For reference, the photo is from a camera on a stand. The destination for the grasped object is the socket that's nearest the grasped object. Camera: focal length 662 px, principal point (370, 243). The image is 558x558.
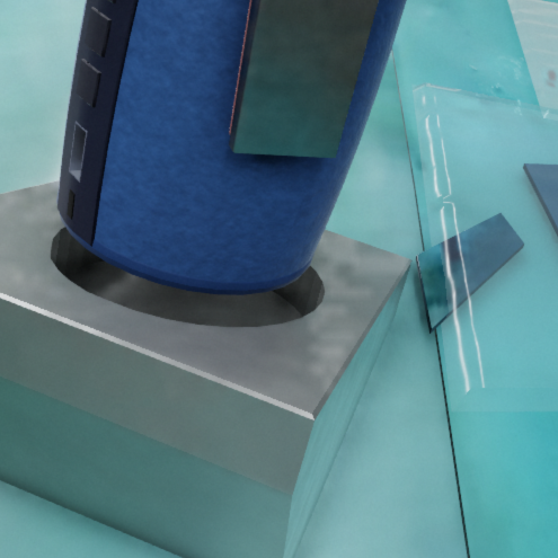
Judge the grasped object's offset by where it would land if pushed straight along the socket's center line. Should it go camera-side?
Yes.
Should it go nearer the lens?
Yes
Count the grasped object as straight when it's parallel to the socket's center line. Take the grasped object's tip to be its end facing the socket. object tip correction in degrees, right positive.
3
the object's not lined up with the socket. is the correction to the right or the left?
to the right
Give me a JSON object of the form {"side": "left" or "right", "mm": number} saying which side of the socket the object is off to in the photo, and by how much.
{"side": "left", "mm": 3}
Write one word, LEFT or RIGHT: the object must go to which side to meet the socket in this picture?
RIGHT
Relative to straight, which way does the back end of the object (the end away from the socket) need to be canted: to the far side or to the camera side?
Far side
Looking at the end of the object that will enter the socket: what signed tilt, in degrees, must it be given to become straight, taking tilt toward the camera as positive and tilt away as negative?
8°
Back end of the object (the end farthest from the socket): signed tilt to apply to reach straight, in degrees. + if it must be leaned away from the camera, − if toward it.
8°
